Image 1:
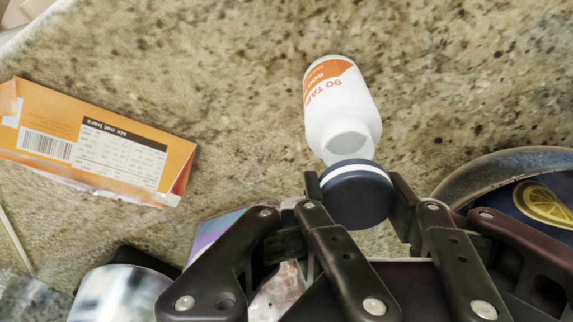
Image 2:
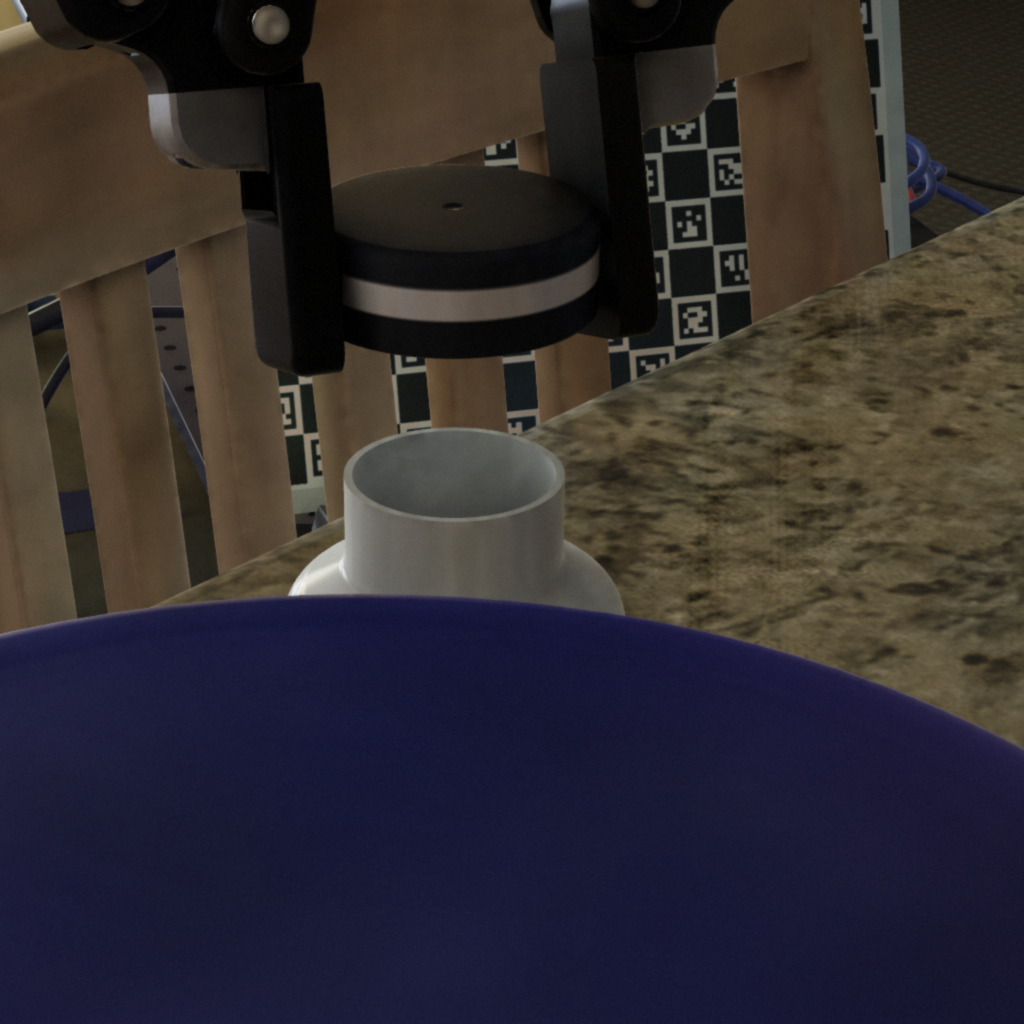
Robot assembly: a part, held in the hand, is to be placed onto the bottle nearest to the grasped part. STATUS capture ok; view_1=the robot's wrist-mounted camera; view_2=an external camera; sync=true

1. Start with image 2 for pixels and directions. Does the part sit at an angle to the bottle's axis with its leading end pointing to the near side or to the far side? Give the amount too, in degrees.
1° to the near side
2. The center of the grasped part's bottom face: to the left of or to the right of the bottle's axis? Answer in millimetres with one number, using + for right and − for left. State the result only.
0
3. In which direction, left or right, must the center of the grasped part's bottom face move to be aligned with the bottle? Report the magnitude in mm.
0 mm
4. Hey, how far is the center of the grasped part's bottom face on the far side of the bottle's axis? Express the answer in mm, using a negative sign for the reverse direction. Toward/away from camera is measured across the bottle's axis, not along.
-3
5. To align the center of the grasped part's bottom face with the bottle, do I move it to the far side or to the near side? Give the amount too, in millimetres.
3 mm to the far side
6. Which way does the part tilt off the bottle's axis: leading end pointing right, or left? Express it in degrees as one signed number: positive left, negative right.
0
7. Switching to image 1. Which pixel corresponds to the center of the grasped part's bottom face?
(352, 187)
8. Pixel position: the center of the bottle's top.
(348, 153)
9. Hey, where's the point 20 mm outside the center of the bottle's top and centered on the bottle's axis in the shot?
(353, 174)
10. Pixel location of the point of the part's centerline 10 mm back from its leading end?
(355, 200)
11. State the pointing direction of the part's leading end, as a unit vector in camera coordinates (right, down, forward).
[0.02, -0.60, 0.80]
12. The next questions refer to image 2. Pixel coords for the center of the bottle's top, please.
(454, 472)
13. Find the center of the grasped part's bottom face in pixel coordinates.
(453, 306)
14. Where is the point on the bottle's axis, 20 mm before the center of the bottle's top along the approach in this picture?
(454, 343)
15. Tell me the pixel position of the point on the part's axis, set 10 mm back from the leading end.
(453, 237)
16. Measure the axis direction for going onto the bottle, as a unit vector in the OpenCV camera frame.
[-0.01, 0.90, 0.44]
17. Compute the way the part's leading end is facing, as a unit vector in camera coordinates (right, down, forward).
[-0.01, 0.90, 0.43]
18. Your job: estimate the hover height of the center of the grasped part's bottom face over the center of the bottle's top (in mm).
27
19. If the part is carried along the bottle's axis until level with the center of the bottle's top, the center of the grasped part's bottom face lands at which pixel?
(453, 483)
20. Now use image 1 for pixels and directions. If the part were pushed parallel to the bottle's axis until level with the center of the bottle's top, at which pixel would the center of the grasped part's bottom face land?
(345, 157)
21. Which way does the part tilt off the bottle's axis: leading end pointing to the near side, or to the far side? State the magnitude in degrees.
1° to the far side
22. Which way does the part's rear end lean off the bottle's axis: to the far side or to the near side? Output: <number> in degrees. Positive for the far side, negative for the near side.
-1
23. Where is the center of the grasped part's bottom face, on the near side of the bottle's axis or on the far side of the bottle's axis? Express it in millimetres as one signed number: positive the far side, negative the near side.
3
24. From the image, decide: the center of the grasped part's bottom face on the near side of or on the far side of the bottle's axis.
Far side
